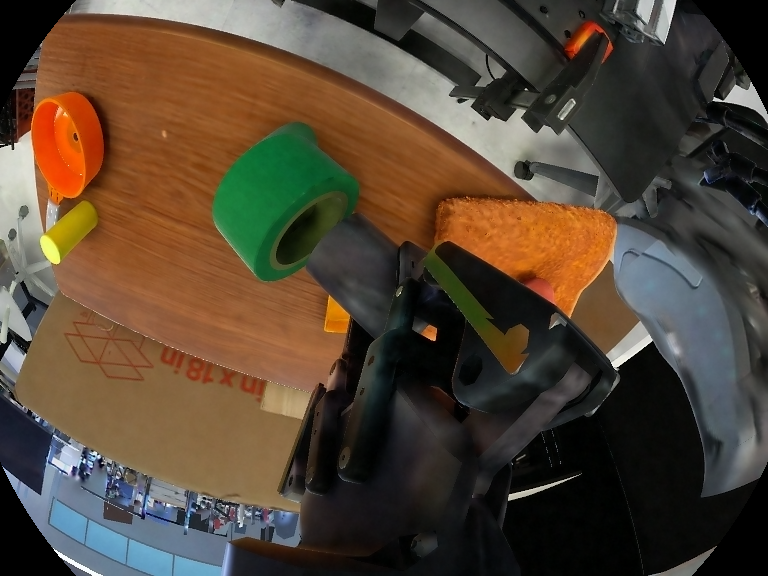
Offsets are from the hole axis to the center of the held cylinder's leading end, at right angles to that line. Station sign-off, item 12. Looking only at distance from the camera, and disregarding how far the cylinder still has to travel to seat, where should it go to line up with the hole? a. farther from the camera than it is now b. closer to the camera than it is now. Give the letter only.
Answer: b

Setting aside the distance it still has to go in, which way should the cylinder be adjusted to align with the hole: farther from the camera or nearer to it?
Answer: Nearer

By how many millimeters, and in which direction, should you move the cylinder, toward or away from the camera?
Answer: 2.6 mm toward the camera

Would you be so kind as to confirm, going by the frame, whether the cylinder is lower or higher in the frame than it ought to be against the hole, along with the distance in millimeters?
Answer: Higher, 4.9 mm

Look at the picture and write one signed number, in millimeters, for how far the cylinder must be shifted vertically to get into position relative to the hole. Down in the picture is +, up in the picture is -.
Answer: +4.9 mm

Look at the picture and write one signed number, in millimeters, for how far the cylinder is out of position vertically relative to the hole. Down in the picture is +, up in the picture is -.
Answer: -4.9 mm
